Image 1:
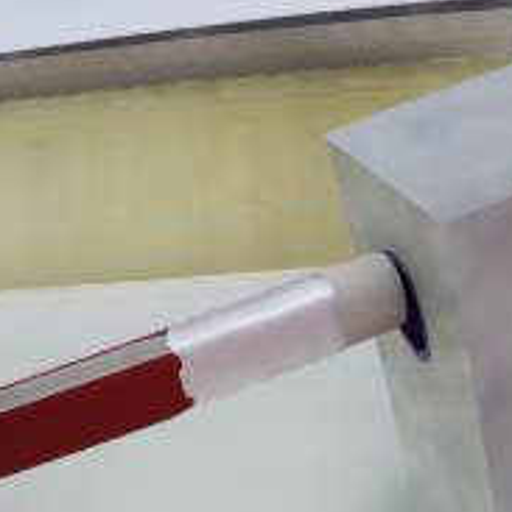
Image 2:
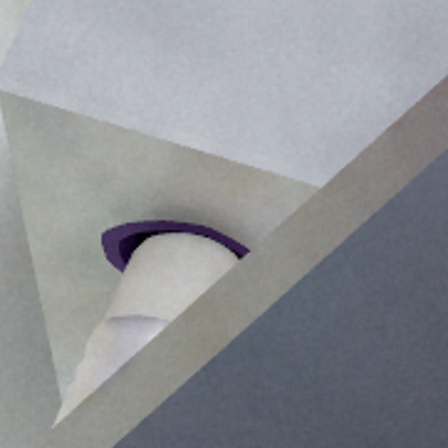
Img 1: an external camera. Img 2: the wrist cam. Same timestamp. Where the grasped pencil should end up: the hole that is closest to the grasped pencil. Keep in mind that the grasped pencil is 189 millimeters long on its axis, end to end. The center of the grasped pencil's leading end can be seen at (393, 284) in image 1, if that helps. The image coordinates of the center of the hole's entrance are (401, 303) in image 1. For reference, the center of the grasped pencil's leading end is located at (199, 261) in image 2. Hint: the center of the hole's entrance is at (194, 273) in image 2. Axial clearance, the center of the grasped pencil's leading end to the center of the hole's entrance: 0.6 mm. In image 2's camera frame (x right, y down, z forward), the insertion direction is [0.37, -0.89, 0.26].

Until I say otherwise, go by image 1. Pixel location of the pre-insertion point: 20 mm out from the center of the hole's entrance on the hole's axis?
(180, 393)
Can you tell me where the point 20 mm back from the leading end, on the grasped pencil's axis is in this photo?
(164, 370)
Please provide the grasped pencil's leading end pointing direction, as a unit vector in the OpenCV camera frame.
[0.93, -0.33, 0.17]
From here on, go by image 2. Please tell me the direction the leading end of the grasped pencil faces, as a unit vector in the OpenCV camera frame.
[0.37, -0.88, 0.29]
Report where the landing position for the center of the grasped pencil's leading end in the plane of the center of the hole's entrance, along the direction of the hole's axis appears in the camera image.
(203, 252)
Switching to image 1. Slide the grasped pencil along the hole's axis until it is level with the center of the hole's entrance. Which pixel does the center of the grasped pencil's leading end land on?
(399, 281)
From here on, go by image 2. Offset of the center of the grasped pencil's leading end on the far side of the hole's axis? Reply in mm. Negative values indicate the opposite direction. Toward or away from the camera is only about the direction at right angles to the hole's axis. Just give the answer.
-2.6
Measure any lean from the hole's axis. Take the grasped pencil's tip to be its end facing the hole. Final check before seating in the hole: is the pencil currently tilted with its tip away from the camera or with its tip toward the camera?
It is tilted with its tip 2° away from the camera.
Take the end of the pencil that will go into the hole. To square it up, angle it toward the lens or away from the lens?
Toward the lens
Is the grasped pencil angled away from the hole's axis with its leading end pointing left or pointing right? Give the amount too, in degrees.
0 degrees
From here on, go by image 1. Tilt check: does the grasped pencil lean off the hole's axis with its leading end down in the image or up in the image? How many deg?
1 degree down
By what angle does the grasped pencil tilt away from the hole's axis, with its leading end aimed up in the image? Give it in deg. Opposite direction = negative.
-1
